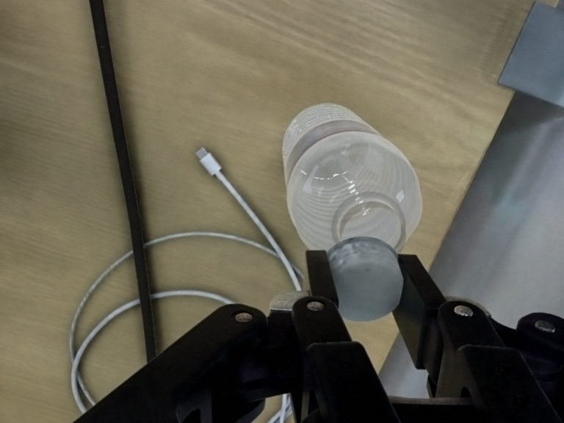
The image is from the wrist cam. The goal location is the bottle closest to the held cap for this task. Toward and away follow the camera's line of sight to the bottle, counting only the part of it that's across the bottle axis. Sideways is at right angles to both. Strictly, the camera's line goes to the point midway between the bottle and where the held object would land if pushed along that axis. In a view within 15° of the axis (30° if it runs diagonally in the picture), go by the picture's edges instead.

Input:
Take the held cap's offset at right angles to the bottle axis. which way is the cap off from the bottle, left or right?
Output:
left
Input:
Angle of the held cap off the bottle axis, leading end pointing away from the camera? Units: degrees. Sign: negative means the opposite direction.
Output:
-8.9
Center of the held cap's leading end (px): [359, 270]
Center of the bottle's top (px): [369, 231]
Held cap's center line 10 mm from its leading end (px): [363, 288]
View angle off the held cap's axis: 37.3°
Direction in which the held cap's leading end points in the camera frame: [-0.01, -0.49, 0.87]
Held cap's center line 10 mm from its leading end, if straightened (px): [364, 284]
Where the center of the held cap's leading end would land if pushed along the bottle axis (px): [347, 239]
